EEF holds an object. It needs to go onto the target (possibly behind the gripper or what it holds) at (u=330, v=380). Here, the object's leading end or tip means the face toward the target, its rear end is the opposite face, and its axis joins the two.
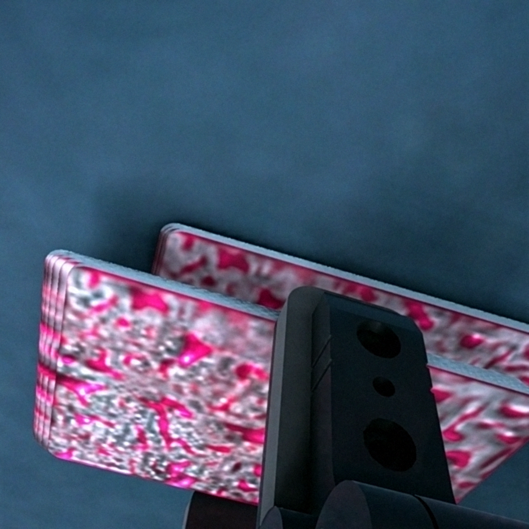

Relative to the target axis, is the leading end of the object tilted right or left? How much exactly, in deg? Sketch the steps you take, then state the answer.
Leading end at (255, 411)
10 mm back along its center line: (250, 455)
If it were straight, that would be at (251, 455)
The difference has a component of 0.3 px left
At about 5.25 px/mm, that's 0.3 / 5.25 = 0.1 mm
Its rear end leans asin(0.1 / 10) = 1° that way, so its leading end points right
So: 1 degree right
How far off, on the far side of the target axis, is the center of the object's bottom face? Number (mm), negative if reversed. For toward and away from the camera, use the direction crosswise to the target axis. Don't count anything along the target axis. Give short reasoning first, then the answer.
Leading end at (255, 411), target at (330, 380)
Gap along the axis ≈ 14.4 mm
Pushed straight on, it lands at (261, 358)
Its miss has a component of 18.2 px towards the camera
Scale that way ≈ 2.9 px/mm
Offset = 18.2 / 2.9 = 6.3 mm
So: -6.3
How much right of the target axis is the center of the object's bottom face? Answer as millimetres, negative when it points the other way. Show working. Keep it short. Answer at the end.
Leading end at (255, 411), target at (330, 380)
Gap along the axis ≈ 14.4 mm
Pushed straight on, it lands at (261, 358)
Its miss has a component of 69.4 px left
Scale that way ≈ 4.43 px/mm
Offset = 69.4 / 4.43 = 15.7 mm
So: -15.7
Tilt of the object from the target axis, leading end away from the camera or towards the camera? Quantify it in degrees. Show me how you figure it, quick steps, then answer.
If it were straight, the object would be seen about 54° from end-on
It's seen about 54° from end-on
Its rear end leans 54 - 54 = 0°
So: 0 degrees
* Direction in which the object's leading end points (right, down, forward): [0.09, -0.63, 0.77]
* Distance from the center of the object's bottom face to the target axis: 16.9 mm
